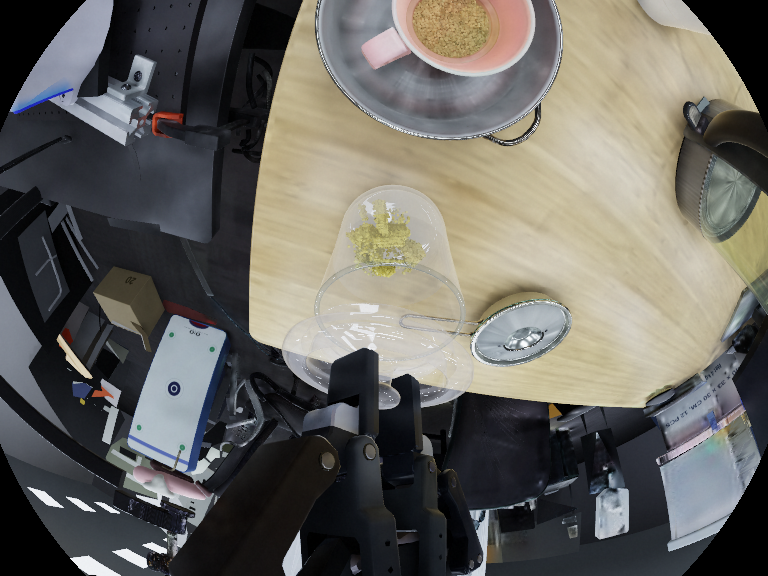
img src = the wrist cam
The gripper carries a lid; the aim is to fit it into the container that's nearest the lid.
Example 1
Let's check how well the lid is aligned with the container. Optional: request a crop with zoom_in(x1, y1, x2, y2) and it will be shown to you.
zoom_in(240, 120, 570, 450)
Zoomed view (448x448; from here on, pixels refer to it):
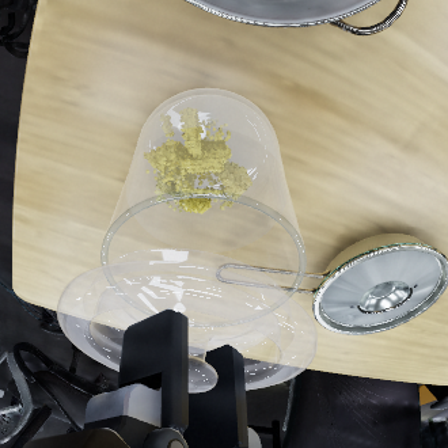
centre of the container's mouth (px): x=202, y=274
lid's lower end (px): x=190, y=306
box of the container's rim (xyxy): [106, 199, 300, 325]
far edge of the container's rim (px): x=199, y=325
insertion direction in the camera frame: [0.05, -0.69, 0.72]
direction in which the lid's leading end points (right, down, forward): [0.14, -0.76, 0.64]
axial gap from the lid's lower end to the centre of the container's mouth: 23.4 mm
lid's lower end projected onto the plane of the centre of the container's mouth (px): x=193, y=258
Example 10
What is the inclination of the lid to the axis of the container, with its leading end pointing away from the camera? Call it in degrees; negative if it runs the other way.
-6.3
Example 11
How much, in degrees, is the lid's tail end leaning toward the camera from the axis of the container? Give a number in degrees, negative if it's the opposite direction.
-6.3
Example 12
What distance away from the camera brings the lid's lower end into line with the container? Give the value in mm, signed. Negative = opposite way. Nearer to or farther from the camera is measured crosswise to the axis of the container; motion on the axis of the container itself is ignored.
9.7
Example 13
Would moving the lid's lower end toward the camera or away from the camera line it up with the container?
away
